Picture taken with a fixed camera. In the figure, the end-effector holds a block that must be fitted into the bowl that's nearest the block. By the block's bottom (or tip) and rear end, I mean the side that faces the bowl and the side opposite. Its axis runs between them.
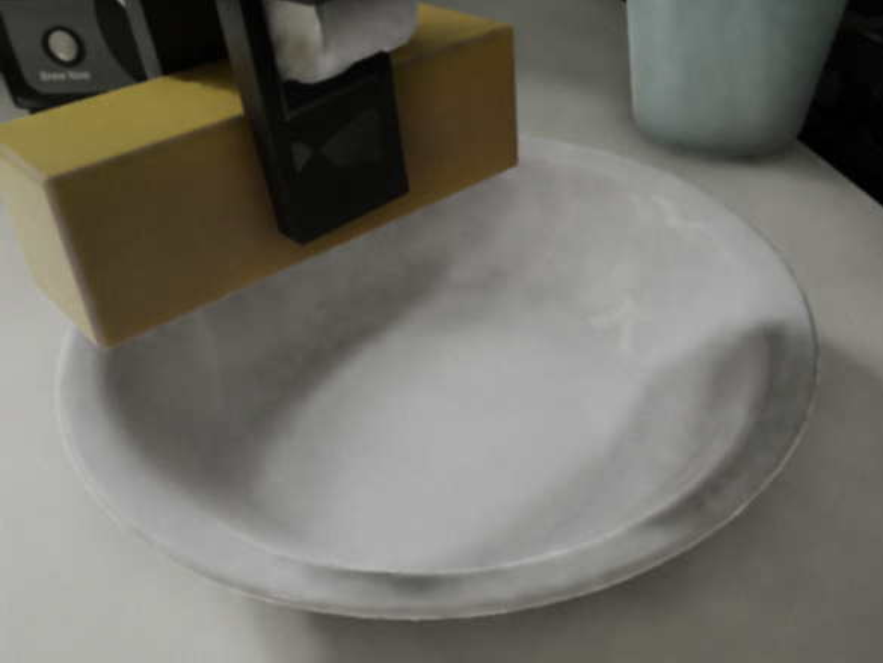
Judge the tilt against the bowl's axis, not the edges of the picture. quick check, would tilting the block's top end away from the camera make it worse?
yes
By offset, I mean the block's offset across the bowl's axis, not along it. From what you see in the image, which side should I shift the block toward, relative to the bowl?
The right
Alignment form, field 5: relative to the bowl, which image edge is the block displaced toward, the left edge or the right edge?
Left edge
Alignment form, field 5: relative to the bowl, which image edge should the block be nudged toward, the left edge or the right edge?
Right edge
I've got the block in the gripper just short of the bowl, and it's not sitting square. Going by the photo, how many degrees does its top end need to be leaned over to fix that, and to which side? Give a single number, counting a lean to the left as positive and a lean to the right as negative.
-2°
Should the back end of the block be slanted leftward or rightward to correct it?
It should be slanted rightward.
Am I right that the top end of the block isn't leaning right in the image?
Yes
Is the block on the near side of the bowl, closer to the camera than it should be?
Yes
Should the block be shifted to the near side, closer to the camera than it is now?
No
